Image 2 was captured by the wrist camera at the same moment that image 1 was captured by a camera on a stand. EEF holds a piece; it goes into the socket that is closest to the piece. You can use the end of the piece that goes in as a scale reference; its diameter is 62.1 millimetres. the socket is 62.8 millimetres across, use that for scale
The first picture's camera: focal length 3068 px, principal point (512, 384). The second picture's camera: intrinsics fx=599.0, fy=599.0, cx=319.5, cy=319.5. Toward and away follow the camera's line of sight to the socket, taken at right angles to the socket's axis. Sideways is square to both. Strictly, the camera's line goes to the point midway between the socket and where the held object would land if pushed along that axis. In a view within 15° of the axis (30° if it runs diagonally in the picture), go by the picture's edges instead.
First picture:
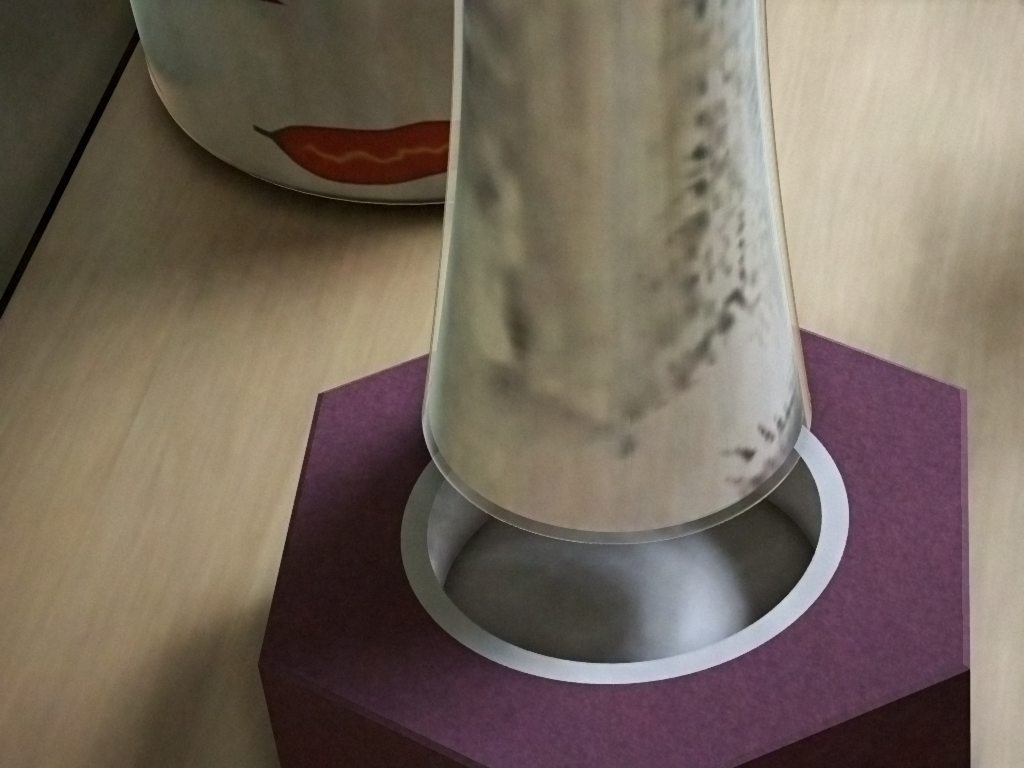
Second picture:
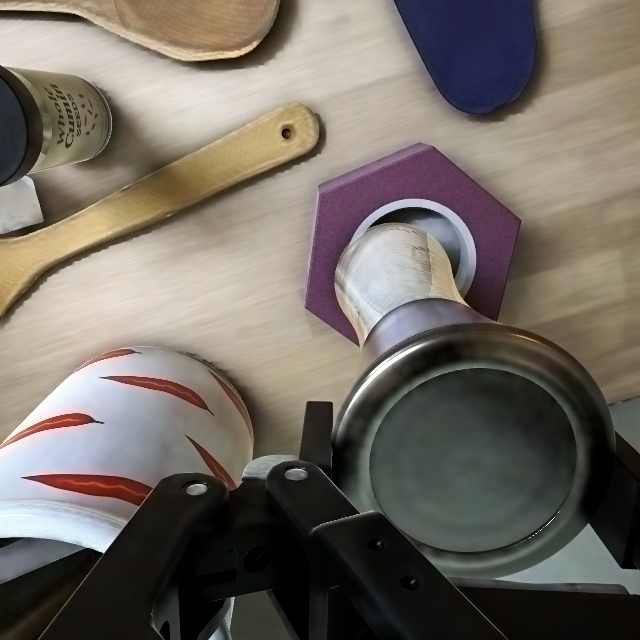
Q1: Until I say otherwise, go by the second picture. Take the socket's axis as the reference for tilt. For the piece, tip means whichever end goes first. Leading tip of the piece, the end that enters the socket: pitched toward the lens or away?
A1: Away

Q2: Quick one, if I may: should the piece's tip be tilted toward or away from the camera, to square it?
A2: Toward

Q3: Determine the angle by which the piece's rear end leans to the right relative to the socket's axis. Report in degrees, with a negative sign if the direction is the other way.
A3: -0.7

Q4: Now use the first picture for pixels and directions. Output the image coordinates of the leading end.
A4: (616, 415)

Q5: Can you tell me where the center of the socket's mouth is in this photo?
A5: (623, 520)

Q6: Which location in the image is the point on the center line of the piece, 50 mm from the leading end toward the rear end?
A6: (611, 162)

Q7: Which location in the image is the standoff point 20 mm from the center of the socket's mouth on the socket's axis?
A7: (613, 427)

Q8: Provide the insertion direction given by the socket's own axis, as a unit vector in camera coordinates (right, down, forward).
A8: [0.10, 0.75, 0.66]

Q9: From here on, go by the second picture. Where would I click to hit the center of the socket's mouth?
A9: (411, 265)

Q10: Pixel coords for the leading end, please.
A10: (393, 281)

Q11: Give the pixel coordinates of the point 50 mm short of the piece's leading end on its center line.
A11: (403, 305)

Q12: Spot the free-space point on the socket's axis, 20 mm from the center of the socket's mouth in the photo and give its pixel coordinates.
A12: (417, 274)

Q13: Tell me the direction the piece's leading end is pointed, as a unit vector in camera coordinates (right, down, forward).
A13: [0.02, -0.28, 0.96]

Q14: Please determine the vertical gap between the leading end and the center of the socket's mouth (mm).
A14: 11.0 mm

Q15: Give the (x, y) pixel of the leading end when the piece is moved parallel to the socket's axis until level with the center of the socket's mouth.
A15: (390, 275)

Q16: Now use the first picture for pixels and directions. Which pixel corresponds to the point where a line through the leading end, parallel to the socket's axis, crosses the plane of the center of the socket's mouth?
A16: (621, 466)
